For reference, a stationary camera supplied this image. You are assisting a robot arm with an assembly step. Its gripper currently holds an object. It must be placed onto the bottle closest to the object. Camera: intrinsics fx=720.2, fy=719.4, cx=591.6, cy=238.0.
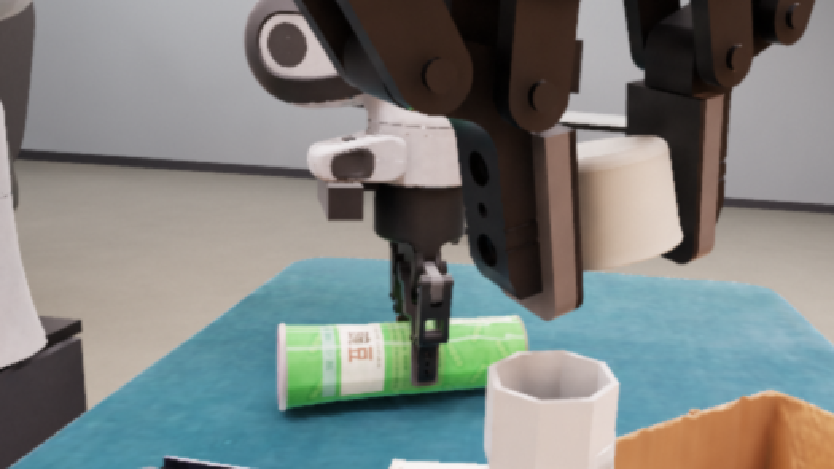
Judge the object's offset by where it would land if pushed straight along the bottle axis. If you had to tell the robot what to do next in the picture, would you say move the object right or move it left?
I'd say move it left.
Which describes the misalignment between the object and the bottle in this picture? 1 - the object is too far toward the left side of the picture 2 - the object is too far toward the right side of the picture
2
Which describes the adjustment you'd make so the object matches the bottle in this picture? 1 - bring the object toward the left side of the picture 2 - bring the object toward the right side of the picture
1
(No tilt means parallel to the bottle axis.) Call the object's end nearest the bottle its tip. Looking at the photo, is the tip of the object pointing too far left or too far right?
It's pointing too far right.
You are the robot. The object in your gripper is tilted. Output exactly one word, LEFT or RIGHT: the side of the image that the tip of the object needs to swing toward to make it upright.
LEFT
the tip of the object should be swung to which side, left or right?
left
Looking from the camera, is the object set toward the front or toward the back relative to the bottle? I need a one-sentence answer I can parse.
It is set toward the back.
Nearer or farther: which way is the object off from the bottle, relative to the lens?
Farther
